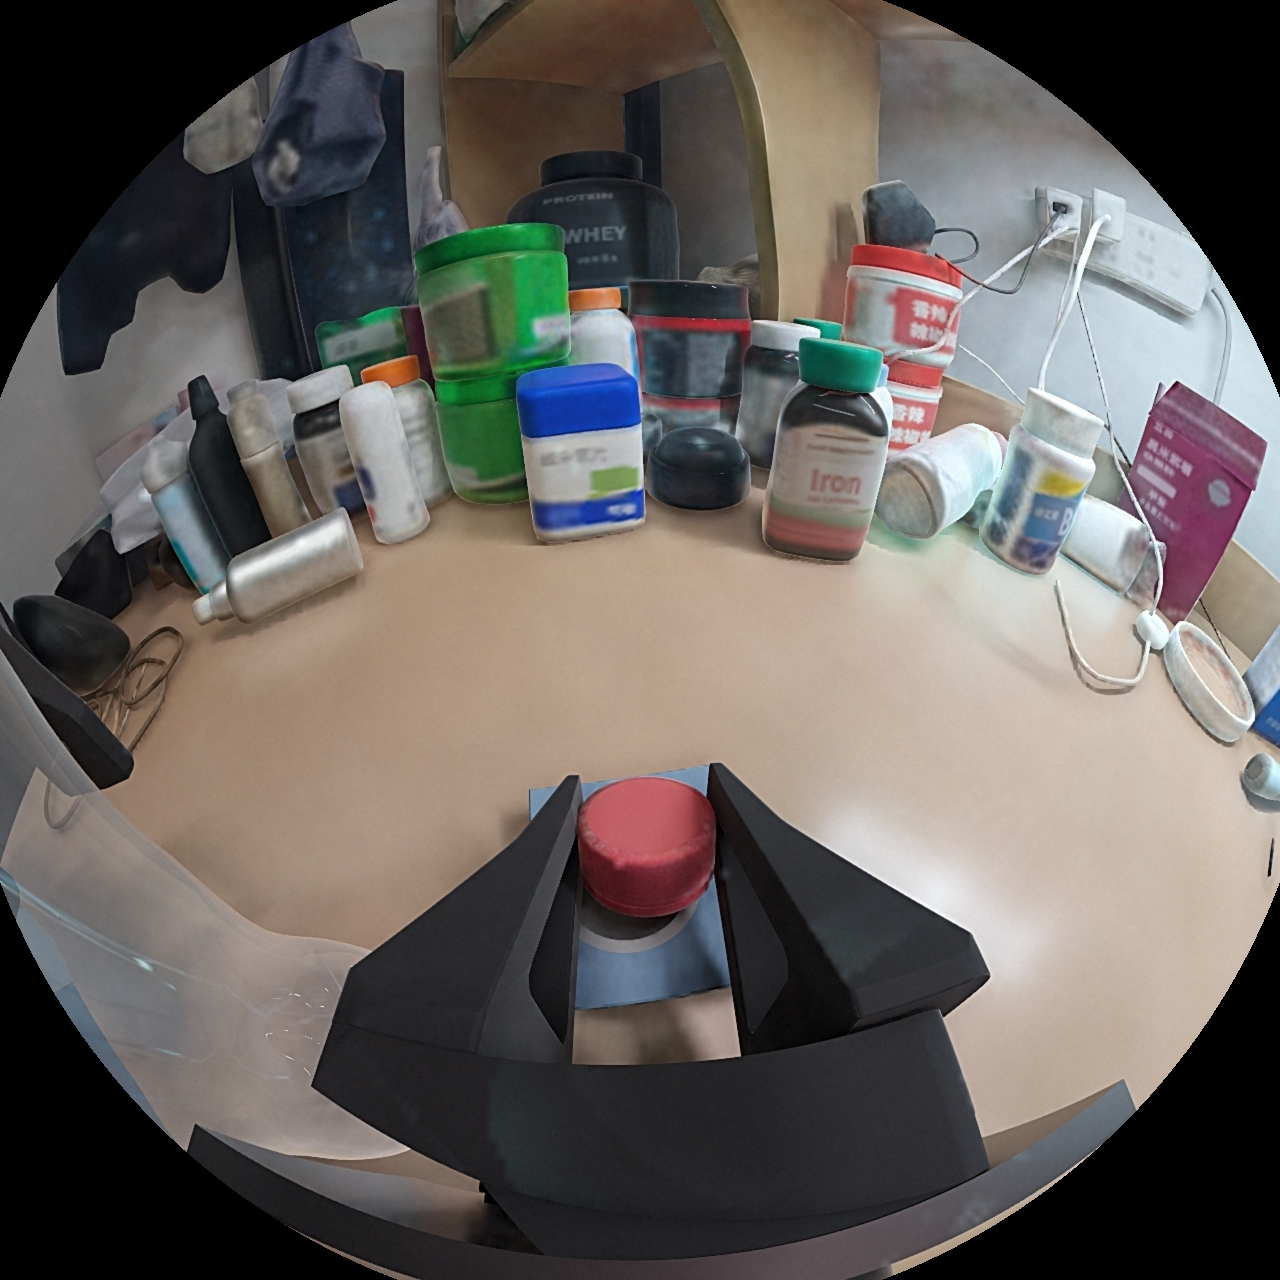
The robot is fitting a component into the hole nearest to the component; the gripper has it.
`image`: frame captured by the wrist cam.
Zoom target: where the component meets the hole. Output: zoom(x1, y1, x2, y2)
zoom(550, 770, 820, 1040)
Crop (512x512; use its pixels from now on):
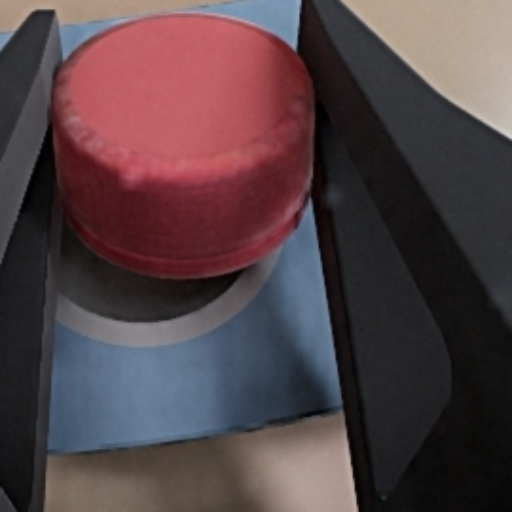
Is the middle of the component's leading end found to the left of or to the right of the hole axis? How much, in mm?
Right, 6 mm
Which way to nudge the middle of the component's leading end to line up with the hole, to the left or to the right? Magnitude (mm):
Left, 6 mm
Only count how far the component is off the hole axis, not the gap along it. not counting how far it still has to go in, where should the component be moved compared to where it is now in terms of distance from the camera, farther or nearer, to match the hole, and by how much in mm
farther, 1 mm
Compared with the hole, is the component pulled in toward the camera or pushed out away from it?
Pulled in
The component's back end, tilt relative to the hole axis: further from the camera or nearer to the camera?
Further
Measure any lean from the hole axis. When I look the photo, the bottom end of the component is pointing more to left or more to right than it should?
left
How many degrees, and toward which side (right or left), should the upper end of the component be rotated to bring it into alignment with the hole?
3.4° to the left
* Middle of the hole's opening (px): (142, 209)
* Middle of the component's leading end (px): (185, 185)
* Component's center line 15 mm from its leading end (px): (182, 99)
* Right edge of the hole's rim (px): (260, 191)
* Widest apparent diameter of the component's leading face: 251 px
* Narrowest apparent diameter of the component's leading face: 174 px
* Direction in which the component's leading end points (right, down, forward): [0.03, 0.95, 0.32]
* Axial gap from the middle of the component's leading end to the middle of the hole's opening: 12 mm
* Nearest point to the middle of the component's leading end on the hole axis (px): (136, 183)
